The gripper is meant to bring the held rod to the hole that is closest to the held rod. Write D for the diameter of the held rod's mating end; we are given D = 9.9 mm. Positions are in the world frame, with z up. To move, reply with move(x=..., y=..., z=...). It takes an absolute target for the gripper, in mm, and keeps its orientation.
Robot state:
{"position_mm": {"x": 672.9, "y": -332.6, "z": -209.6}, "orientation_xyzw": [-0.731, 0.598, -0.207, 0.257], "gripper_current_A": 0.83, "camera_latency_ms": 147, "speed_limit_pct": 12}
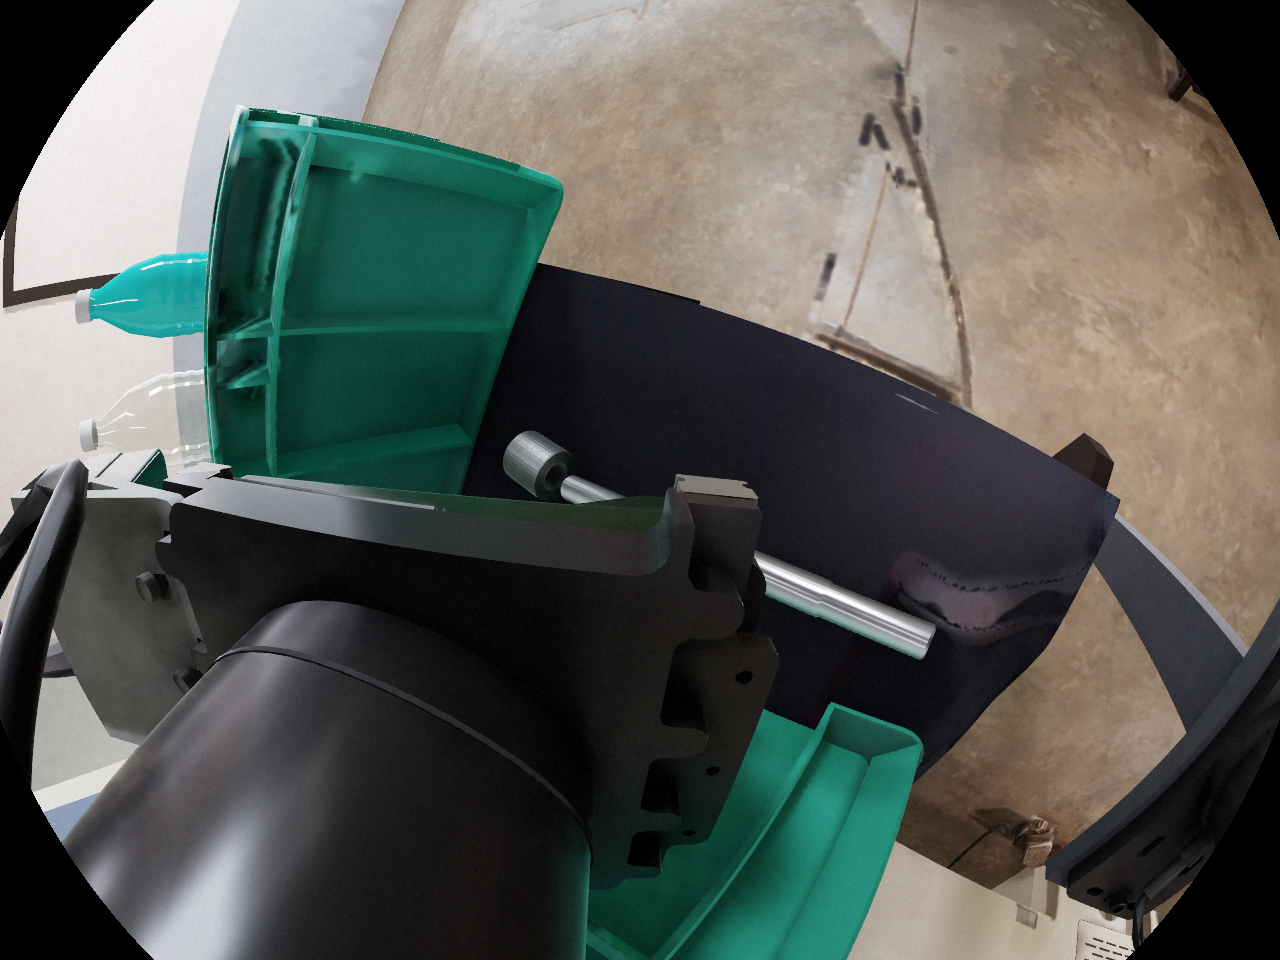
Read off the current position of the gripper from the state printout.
{"x": 672.9, "y": -332.6, "z": -209.6}

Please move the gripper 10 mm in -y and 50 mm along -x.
move(x=622.9, y=-342.6, z=-209.6)
